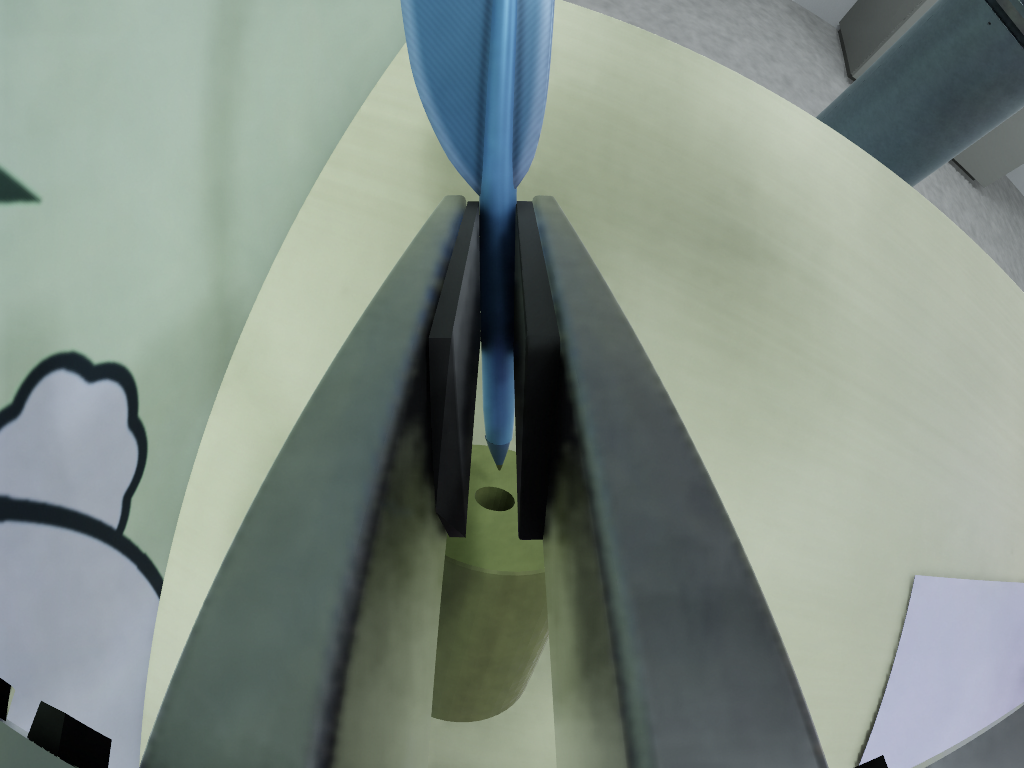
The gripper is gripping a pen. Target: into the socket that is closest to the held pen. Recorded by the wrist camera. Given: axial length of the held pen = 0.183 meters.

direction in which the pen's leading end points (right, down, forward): [0.01, 0.88, 0.47]
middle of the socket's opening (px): (494, 498)
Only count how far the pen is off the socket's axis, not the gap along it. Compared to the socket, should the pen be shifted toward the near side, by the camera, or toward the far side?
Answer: Toward the near side, 4.9 mm.
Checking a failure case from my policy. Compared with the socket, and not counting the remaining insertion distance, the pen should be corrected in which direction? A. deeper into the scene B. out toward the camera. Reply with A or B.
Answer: B
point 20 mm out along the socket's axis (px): (513, 421)
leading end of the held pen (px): (499, 469)
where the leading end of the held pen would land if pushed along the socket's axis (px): (495, 485)
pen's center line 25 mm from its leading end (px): (496, 371)
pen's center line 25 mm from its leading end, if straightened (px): (523, 369)
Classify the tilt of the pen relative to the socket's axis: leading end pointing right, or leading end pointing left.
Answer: right
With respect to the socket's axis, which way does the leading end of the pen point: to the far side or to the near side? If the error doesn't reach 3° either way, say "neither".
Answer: far side
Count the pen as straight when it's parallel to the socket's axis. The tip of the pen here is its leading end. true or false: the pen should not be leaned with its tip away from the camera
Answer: true
